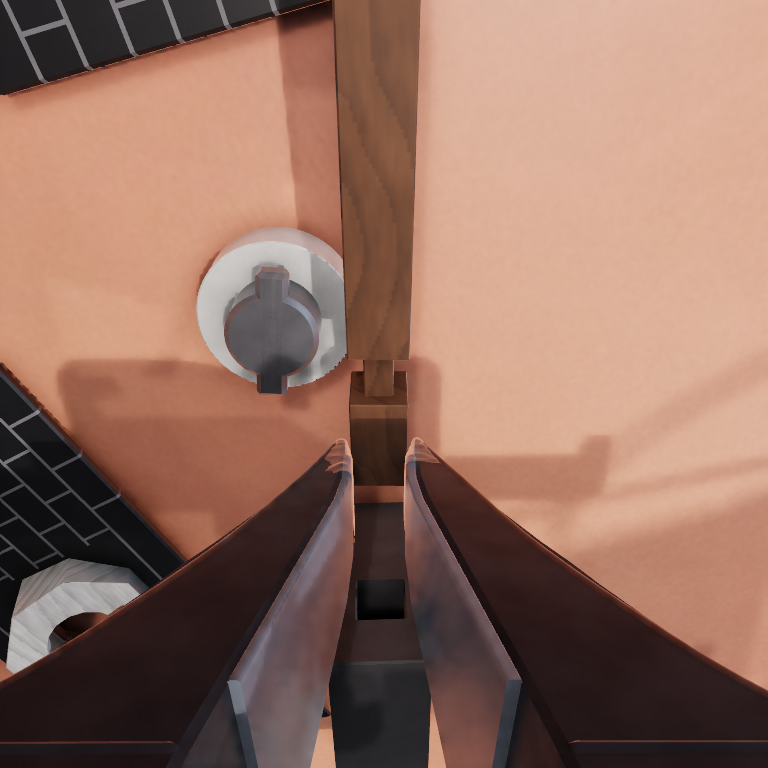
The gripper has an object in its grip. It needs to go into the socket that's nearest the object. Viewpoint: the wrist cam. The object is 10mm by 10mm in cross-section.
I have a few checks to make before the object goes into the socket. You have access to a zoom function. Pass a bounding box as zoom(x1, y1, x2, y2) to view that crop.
zoom(150, 300, 610, 760)
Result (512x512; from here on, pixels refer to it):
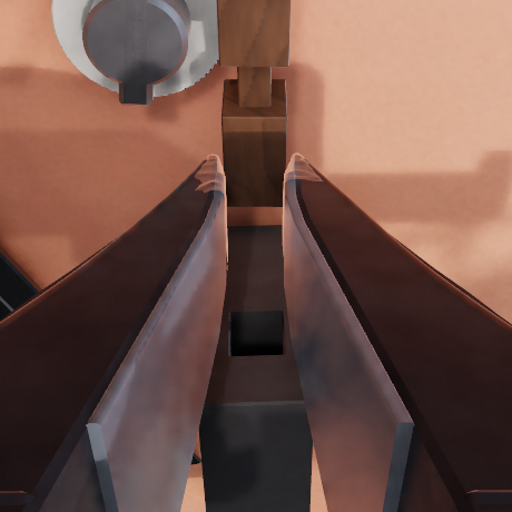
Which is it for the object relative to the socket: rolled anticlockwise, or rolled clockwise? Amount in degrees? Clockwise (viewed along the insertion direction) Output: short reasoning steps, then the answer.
Across its leading end, its midline runs from (226, 186) to (283, 186)
Matched to the socket, that would run from (226, 187) to (283, 186)
So it's rolled about 2° clockwise
=> 2 degrees clockwise
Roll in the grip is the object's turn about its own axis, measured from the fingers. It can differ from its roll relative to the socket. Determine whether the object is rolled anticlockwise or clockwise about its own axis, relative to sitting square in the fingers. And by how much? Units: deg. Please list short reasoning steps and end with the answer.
Across its leading end, its midline runs from (226, 186) to (283, 186)
Square in the fingers, that would run from (226, 186) to (283, 186)
So it's rolled about 0°
=> 0 degrees
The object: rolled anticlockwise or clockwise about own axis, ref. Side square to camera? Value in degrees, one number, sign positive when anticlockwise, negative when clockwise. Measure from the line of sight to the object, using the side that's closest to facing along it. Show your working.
Across its leading end, its midline runs from (226, 186) to (283, 186)
Square to the camera, that would run from (226, 187) to (283, 186)
So it's rolled about 1° clockwise
=> -1
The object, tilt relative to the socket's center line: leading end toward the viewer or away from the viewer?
Away
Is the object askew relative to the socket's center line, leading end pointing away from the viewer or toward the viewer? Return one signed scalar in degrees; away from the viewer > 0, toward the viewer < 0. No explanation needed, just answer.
7
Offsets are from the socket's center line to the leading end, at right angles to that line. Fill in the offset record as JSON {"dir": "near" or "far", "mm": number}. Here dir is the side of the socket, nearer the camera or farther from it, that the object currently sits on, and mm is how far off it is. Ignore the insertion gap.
{"dir": "far", "mm": 1.6}
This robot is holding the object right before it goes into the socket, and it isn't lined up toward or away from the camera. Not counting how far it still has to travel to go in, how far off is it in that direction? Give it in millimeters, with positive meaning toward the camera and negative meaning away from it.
-1.6 mm
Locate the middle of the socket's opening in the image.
(256, 332)
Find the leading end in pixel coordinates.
(255, 186)
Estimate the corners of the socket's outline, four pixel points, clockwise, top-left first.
(228, 312), (283, 310), (286, 354), (228, 356)
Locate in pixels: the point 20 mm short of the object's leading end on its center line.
(254, 95)
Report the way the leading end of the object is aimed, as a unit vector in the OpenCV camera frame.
[0.00, 0.79, 0.61]
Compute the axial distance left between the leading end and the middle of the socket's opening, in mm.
34.3
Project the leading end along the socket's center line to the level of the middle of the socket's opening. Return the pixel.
(257, 326)
